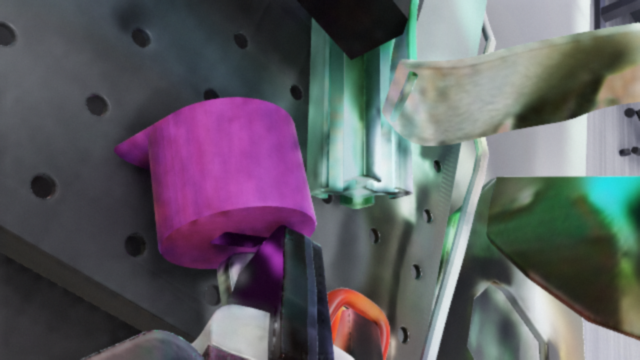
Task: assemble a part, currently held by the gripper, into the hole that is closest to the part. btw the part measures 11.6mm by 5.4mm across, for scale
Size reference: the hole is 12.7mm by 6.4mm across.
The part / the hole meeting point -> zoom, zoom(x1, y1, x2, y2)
zoom(180, 200, 290, 310)
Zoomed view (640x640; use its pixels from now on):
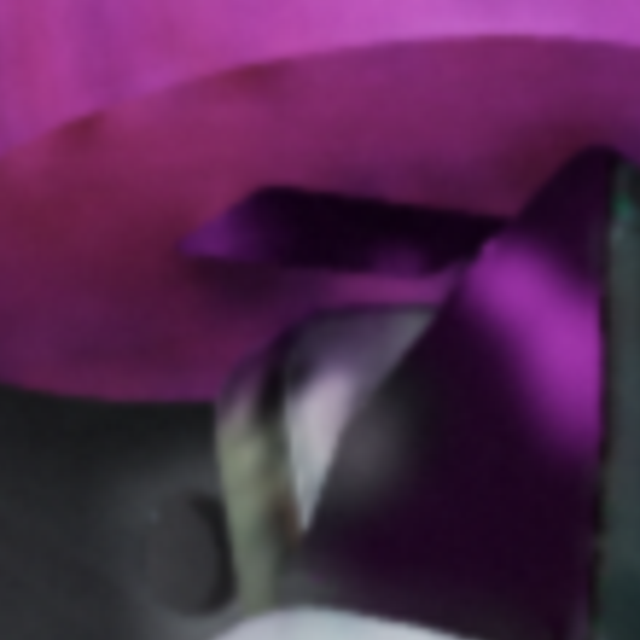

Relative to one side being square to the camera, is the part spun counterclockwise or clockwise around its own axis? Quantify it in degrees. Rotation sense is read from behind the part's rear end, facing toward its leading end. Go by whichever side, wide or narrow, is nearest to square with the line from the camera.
31 degrees clockwise

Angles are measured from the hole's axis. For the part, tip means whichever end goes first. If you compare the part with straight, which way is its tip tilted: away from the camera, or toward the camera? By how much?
Toward the camera, 6 degrees

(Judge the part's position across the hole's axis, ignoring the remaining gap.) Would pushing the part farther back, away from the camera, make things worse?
Yes

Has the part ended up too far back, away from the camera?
Yes

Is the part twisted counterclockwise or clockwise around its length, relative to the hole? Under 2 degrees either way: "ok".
counterclockwise

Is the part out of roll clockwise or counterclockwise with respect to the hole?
counterclockwise

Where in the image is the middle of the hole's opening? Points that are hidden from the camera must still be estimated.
[348, 235]

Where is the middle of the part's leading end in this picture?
[354, 317]

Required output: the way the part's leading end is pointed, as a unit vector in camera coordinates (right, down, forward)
[-0.20, -0.92, 0.33]

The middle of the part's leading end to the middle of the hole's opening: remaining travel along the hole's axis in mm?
1.2 mm

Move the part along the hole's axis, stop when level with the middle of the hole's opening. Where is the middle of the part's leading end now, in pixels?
[349, 290]
